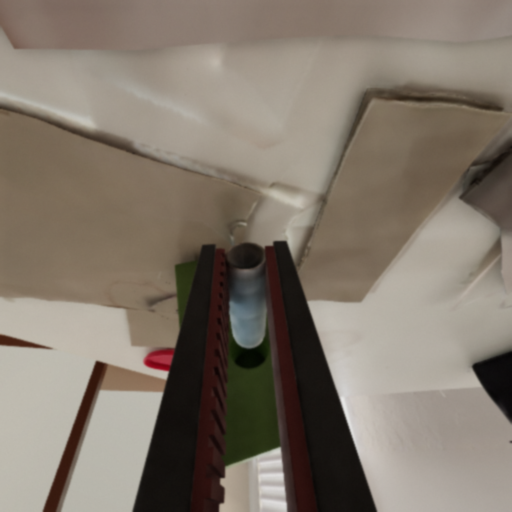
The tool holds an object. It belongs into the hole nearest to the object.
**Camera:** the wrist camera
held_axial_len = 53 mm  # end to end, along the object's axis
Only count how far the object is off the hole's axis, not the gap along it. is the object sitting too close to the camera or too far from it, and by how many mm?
too close to the camera, 2 mm
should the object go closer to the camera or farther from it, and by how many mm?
farther from the camera, 2 mm
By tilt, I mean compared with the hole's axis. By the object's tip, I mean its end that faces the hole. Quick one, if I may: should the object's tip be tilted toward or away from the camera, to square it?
Away
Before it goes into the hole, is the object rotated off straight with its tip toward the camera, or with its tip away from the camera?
It's rotated with its tip toward the camera.
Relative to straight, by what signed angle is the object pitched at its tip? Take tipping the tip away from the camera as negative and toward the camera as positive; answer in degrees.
+6.2°
